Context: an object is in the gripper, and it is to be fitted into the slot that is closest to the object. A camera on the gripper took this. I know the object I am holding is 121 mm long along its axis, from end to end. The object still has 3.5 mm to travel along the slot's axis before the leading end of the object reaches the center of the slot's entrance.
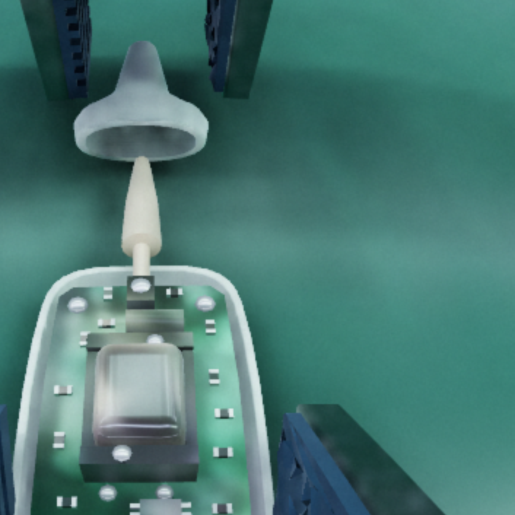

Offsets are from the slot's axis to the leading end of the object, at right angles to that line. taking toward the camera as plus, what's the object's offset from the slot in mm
-2 mm

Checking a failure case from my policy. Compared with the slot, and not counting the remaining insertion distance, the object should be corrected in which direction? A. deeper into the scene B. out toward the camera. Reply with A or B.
B

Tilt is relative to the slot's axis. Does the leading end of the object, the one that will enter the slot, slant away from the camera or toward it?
away

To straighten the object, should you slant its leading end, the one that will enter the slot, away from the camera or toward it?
toward
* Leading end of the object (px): [141, 161]
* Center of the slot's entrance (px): [140, 141]
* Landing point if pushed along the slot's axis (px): [142, 149]
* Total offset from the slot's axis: 2 mm
